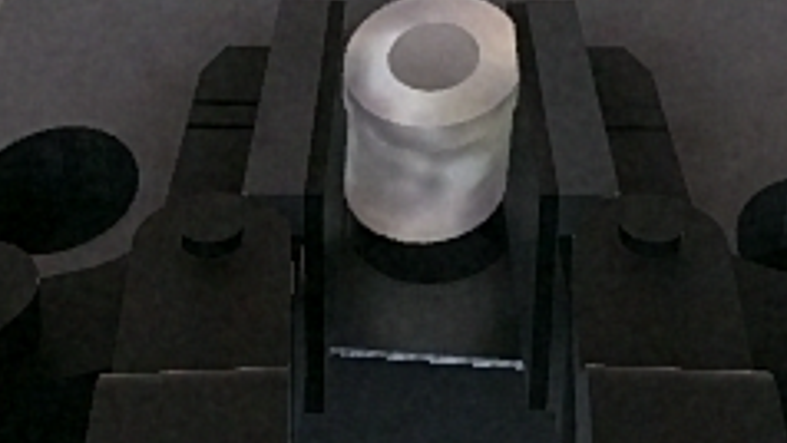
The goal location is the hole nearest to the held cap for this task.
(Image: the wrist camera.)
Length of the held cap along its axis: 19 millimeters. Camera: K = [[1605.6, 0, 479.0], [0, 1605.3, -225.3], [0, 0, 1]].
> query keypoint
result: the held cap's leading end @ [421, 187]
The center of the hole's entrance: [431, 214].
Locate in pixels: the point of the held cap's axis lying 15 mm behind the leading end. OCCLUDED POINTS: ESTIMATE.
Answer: [430, 80]
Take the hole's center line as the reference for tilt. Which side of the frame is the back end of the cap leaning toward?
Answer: Right
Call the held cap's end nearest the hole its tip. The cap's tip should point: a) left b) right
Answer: b
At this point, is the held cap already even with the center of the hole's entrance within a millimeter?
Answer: no
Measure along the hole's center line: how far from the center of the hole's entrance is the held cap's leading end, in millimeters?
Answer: 8.1 mm
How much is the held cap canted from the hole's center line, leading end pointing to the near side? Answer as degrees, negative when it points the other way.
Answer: -1.8
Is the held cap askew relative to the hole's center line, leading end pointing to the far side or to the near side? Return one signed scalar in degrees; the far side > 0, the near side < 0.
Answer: 1.8
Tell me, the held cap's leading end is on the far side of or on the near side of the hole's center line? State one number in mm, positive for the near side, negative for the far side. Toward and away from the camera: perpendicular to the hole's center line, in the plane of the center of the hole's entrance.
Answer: 3.8
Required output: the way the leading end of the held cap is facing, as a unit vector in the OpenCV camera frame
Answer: [-0.07, 0.83, 0.55]
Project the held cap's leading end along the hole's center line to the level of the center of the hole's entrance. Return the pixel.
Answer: [421, 241]
